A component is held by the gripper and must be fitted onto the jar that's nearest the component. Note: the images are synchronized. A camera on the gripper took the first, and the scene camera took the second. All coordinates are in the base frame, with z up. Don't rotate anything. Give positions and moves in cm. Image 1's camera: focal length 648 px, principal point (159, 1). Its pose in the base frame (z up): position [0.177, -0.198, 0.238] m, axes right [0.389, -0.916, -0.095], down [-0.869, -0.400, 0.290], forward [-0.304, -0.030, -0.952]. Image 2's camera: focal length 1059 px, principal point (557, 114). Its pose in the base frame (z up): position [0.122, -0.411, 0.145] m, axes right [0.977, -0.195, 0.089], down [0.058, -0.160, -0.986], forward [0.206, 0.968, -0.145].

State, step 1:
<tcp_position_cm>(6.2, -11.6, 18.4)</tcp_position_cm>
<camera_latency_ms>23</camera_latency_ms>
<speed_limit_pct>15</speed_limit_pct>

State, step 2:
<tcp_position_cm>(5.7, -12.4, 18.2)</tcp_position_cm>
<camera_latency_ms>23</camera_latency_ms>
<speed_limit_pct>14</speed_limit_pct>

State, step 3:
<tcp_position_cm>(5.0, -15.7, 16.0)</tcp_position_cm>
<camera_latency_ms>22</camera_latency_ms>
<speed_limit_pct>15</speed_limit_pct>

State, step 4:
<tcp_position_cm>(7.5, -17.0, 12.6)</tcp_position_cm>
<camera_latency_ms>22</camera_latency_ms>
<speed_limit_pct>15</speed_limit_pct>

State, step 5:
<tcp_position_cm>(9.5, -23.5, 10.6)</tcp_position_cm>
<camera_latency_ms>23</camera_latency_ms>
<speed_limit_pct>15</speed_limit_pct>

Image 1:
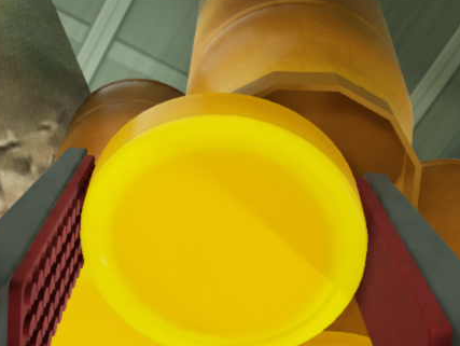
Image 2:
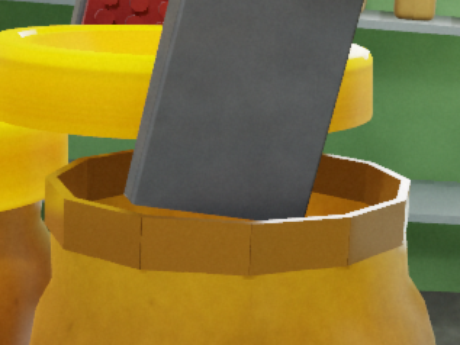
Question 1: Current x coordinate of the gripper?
9.5 cm
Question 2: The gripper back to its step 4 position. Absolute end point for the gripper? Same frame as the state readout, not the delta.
(7.5, -17.0, 12.6)
